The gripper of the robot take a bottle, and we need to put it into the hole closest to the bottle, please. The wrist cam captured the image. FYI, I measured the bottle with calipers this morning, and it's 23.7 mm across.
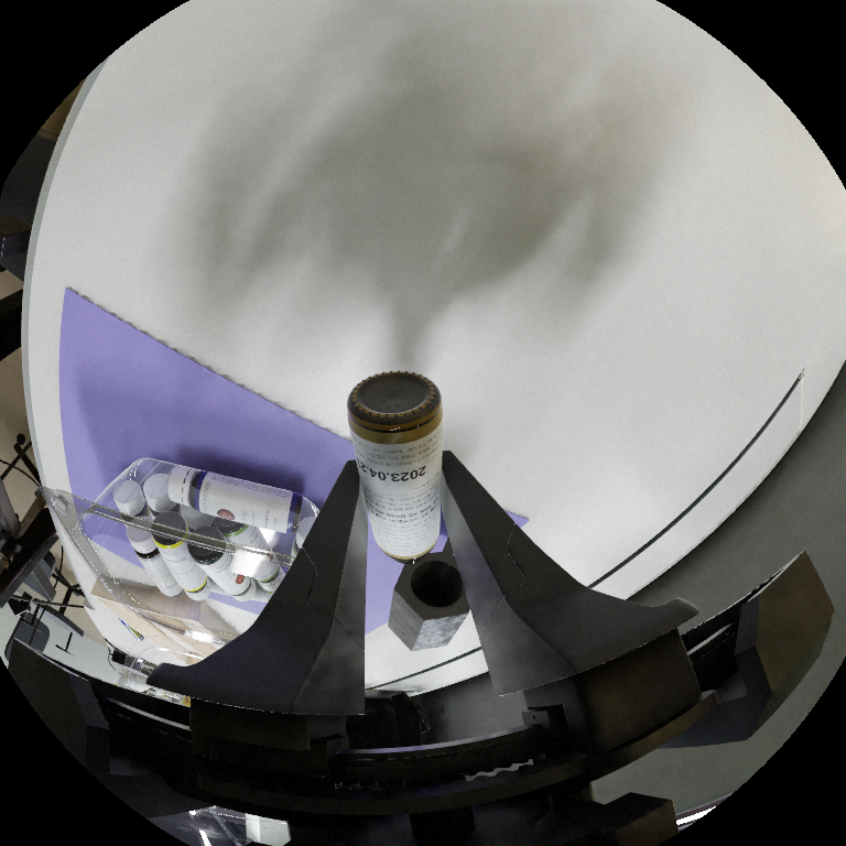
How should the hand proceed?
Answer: Tilt the bottle's back end 8° right and 7° to the far side, pivoting on its leading end. Shift the bottle 16.3 mm right and 6.1 mm to the far side. Then push it straight in.
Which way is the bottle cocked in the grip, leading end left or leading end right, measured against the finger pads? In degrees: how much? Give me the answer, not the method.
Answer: 0°
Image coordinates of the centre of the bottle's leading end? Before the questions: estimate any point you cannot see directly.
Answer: (408, 545)
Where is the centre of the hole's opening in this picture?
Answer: (437, 583)
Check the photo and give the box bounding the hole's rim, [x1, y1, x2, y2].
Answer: [410, 560, 464, 607]
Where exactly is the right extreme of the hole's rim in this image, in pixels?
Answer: (463, 589)
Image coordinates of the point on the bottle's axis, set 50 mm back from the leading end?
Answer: (398, 452)
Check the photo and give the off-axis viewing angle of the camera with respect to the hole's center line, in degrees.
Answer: 30°
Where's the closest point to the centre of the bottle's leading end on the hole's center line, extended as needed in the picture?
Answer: (451, 544)
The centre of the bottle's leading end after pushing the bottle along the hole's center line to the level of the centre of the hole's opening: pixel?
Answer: (400, 584)
